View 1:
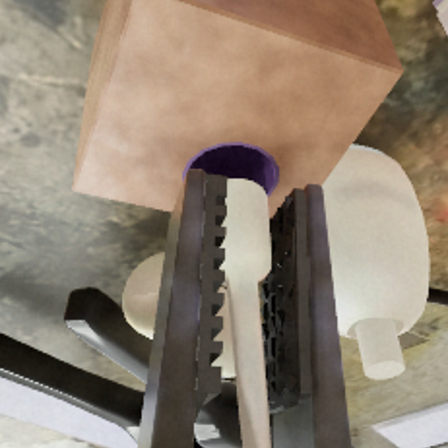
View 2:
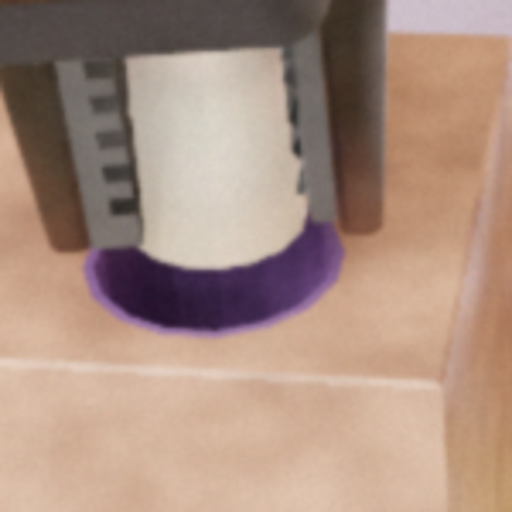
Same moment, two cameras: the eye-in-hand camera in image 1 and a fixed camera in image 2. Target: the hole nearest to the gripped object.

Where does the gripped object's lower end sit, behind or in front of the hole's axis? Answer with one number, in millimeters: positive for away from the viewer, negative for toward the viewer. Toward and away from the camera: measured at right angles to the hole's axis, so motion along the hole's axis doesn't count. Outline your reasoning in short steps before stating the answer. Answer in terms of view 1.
View 1: leading end at (233, 202), hole at (231, 178)
View 2: leading end at (216, 218), hole at (213, 259)
Let g be the gap along the axis, d the offset away from view 1's camera, and s the offset to the right in view 1
s ≈ 0.1 mm
In view 1 it looks 5.1 mm out along the axis: 0.72 g + 0.7 d = 5.1
In view 2 it looks 3.2 mm out along the axis: 0.82 g - 0.56 d + 0.13 s = 3.2
Solving: g = 5.2 mm, d = 1.9 mm
Answer: +1.9
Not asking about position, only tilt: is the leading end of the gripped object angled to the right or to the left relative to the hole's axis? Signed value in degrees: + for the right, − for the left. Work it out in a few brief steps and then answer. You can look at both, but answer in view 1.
Leading end at (233, 202)
50 mm back along its center line: (254, 433)
If it were straight, that would be at (254, 435)
The difference has a component of 0.1 px to the right
At about 6.32 px/mm, that's 0.1 / 6.32 = 0.0 mm
Its tail end leans asin(0.0 / 50) = 0° that way
Answer: 0
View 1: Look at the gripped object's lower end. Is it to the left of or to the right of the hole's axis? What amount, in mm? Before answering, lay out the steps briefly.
Leading end at (233, 202), hole at (231, 178)
Gap along the axis ≈ 5.2 mm
Pushed straight in, it lands at (232, 184)
Its miss has a component of 0.6 px to the right
Scale that way ≈ 4.61 px/mm
Offset = 0.6 / 4.61 = 0.1 mm
Answer: Right, 0.1 mm
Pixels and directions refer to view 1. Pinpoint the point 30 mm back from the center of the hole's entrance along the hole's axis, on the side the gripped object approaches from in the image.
(241, 294)
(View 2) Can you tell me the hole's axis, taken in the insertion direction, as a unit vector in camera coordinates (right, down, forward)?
[0.07, 0.81, 0.58]
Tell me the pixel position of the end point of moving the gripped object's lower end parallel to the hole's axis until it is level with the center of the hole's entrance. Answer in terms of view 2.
(221, 272)
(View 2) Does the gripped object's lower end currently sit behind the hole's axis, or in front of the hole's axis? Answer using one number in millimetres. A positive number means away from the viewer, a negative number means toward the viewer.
-1.9
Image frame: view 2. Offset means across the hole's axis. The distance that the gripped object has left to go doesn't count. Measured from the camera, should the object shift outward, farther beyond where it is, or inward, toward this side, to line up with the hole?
Outward
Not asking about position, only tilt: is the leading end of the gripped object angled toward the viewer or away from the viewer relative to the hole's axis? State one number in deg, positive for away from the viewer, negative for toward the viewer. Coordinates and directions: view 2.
-1
